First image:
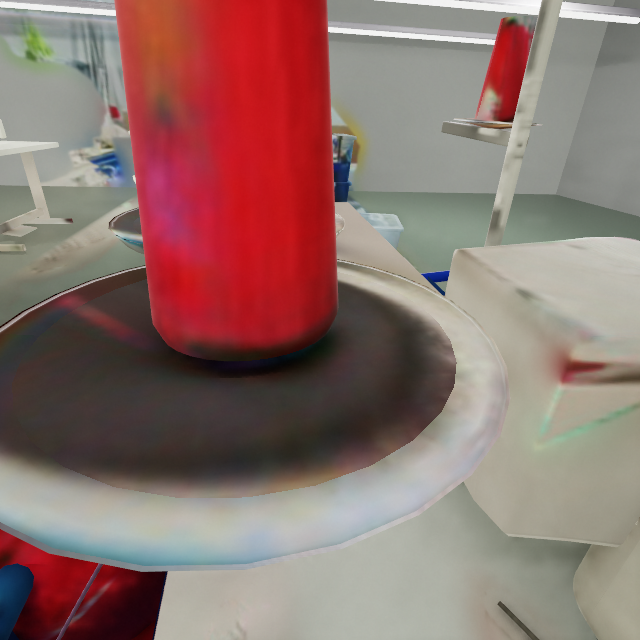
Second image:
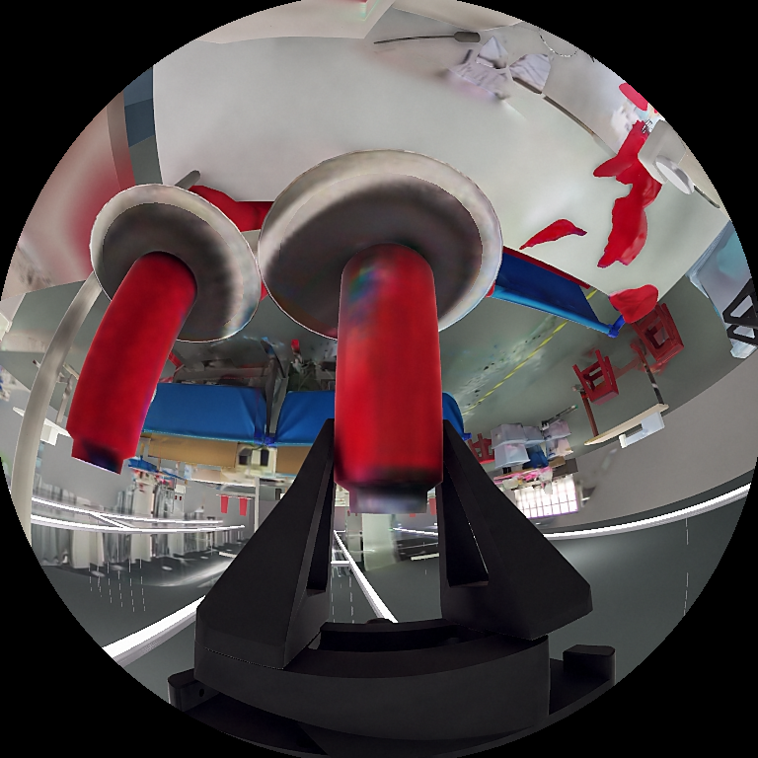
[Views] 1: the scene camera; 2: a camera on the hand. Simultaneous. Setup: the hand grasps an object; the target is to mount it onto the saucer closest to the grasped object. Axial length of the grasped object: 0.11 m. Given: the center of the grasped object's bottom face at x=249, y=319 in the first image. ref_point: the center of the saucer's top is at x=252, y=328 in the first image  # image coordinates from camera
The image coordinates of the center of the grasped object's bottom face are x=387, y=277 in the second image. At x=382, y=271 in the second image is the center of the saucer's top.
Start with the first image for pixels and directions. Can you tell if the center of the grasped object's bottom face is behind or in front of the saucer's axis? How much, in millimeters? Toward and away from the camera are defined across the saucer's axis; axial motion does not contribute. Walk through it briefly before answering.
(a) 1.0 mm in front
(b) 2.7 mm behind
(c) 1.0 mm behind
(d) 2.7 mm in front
The first image: leading end at x=249, y=319, saucer at x=252, y=328
The second image: leading end at x=387, y=277, saucer at x=382, y=271
Let g be the gap along the axis, d the offset away from the first image's camera, and s the offset to the right in the first image
s ≈ -0.8 mm
In the first image it looks 2.5 mm out along the axis: 0.88 g + 0.48 d = 2.5
In the second image it looks 2.4 mm across the axis (right is positive): -0.96 d + 0.28 s = 2.4
Solving: g = 4.3 mm, d = -2.7 mm
Answer: d
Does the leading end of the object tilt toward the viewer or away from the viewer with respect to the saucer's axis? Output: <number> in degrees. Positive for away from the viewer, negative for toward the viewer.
-4
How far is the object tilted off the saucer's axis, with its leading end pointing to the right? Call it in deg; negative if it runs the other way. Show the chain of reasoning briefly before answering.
Leading end at x=249, y=319
50 mm back along its center line: x=233, y=107
If it were straight, that would be at x=238, y=106
The difference has a component of 5.4 px to the left
At about 4.83 px/mm, that's 5.4 / 4.83 = 1.1 mm
Its tail end leans asin(1.1 / 50) = 1° that way, so its leading end points to the right
Answer: 1
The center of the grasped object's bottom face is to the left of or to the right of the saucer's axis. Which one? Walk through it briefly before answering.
Leading end at x=249, y=319, saucer at x=252, y=328
Gap along the axis ≈ 4.3 mm
Pushed straight on, it lands at x=250, y=333
Its miss has a component of 2.8 px to the left
Scale that way ≈ 3.69 px/mm
Offset = 2.8 / 3.69 = 0.8 mm
Answer: Left
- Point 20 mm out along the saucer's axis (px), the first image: x=249, y=260
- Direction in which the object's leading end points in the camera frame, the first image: [0.00, 0.91, 0.41]
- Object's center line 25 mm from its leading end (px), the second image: x=387, y=312
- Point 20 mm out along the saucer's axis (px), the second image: x=384, y=296
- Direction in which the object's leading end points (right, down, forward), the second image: [0.01, -0.88, 0.48]
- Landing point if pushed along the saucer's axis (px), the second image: x=386, y=272
